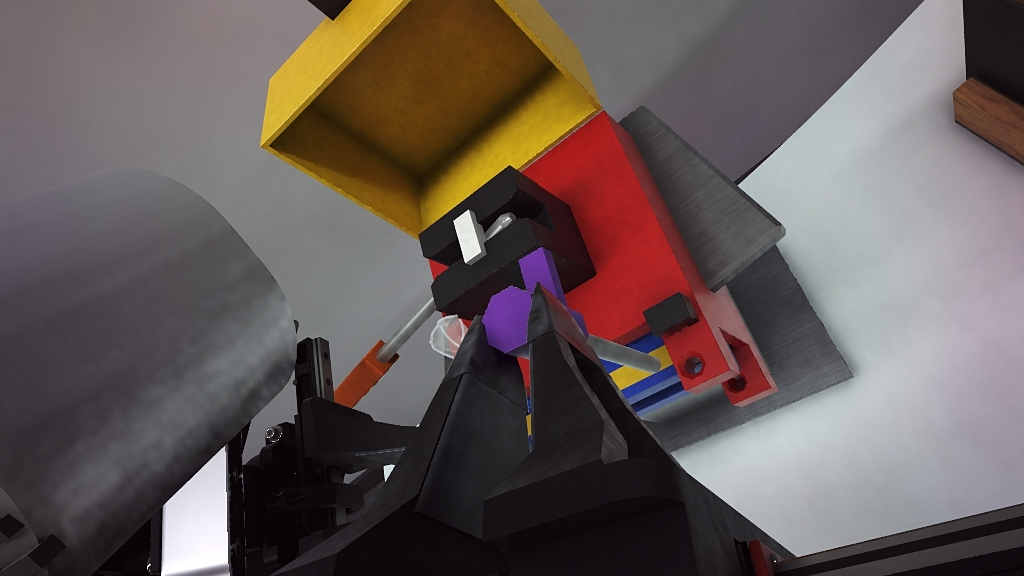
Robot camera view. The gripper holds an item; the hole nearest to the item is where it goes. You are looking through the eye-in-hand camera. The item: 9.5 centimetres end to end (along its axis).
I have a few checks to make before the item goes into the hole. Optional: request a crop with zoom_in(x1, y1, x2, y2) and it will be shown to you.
zoom_in(600, 320, 740, 460)
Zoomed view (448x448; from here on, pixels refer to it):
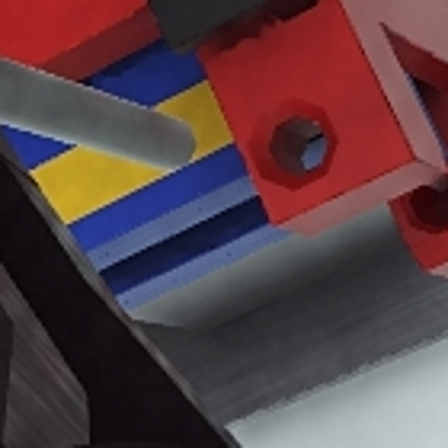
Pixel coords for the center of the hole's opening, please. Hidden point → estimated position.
(292, 143)
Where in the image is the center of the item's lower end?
(187, 149)
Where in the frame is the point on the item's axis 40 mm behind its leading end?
(29, 99)
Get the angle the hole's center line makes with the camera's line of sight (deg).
22 degrees
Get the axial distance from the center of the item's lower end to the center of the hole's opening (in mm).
33.3 mm
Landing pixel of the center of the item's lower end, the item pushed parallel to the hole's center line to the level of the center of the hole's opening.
(293, 186)
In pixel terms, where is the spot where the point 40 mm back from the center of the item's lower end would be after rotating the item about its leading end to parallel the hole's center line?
(22, 91)
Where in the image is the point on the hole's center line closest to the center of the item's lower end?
(186, 101)
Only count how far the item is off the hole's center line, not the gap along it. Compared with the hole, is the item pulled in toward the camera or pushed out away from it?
Pulled in
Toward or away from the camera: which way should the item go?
Away from the camera
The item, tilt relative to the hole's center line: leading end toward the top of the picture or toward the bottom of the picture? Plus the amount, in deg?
Up, 1 degree
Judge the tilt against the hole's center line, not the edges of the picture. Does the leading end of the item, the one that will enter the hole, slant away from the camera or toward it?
away
